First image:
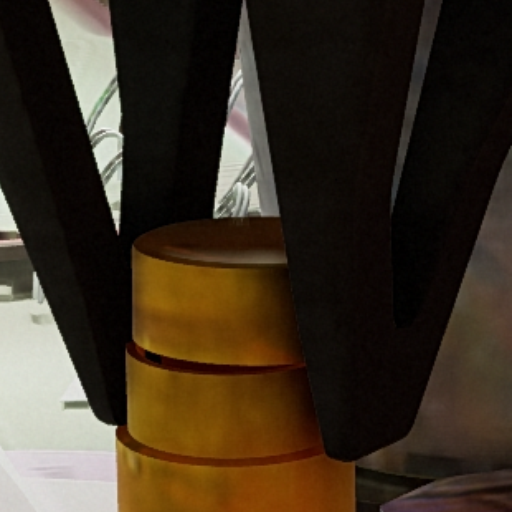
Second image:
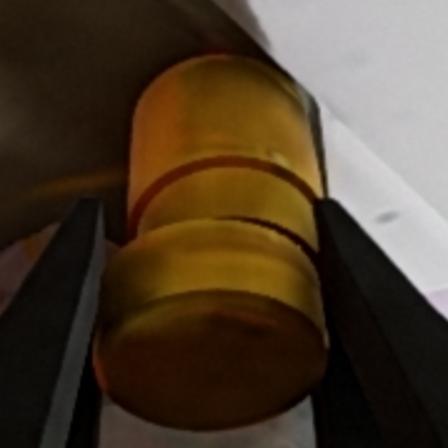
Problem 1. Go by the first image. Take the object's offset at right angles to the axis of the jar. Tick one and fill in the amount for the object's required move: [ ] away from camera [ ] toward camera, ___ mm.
Away from camera, 0.9 mm
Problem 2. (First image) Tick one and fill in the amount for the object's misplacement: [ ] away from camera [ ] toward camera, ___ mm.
Toward camera, 0.9 mm
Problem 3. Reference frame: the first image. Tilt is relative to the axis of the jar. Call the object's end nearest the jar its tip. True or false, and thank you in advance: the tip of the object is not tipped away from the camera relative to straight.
True
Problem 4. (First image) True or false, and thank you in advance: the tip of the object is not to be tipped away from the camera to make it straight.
False
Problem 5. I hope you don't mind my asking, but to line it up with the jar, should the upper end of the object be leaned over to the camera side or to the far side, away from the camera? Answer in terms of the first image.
Camera side
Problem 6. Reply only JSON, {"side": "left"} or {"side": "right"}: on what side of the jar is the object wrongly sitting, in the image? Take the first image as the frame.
{"side": "right"}
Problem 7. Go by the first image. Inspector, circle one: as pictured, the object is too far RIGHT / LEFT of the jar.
Right
